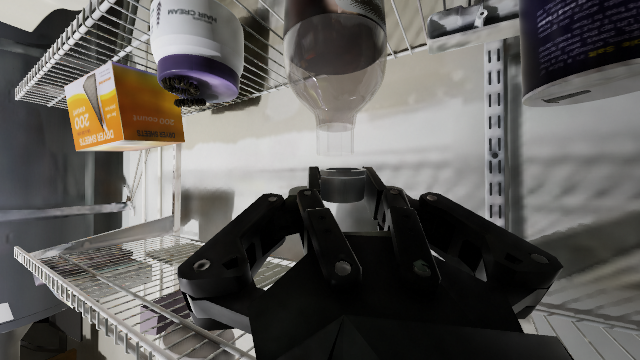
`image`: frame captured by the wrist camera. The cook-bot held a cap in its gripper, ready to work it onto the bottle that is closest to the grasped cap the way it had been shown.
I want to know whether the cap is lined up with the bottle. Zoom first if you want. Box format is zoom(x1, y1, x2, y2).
zoom(300, 130, 410, 240)
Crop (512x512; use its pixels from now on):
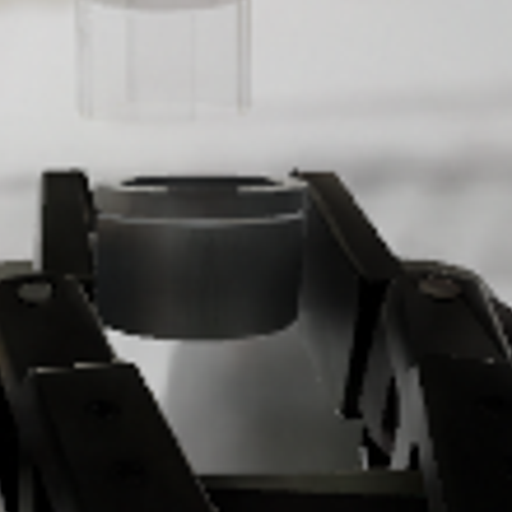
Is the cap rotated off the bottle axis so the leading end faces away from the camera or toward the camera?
toward
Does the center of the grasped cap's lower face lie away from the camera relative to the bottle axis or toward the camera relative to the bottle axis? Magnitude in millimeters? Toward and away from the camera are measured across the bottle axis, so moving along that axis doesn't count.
Hard to tell from this view: probably between 9.0 mm toward and 12.0 mm away. A closer look or another angle would help.
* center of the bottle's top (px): [163, 114]
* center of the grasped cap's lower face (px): [199, 181]
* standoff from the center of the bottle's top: 9.9 mm
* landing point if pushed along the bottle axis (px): [199, 114]
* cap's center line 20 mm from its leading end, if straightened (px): [200, 319]
